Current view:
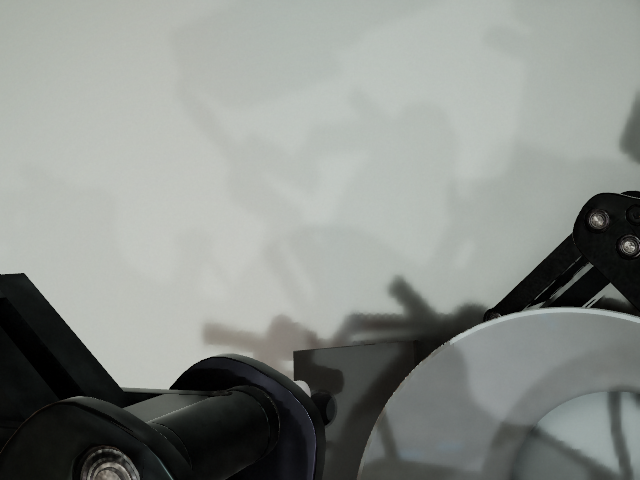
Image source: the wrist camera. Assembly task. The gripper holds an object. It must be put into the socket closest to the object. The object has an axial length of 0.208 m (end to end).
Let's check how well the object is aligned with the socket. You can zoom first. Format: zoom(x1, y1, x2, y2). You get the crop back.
zoom(240, 290, 430, 480)
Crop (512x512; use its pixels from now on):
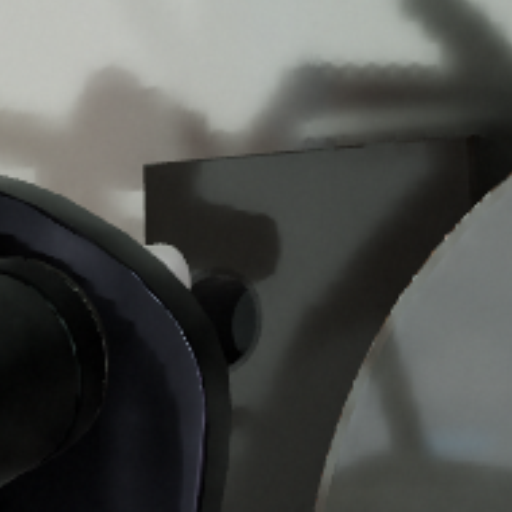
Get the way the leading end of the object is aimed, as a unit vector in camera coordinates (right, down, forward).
[0.59, 0.09, 0.80]
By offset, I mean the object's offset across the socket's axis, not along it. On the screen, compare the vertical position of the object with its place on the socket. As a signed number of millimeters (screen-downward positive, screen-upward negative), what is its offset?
-4 mm
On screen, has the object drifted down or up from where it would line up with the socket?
Up
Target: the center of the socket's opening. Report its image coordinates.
(216, 322)
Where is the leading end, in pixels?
(161, 283)
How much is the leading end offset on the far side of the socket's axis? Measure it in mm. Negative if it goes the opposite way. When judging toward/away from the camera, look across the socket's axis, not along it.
-9
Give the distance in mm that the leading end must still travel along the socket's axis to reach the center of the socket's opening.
29 mm
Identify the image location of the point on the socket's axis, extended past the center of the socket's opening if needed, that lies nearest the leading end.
(82, 314)
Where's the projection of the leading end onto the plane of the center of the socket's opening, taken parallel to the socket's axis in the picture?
(288, 295)
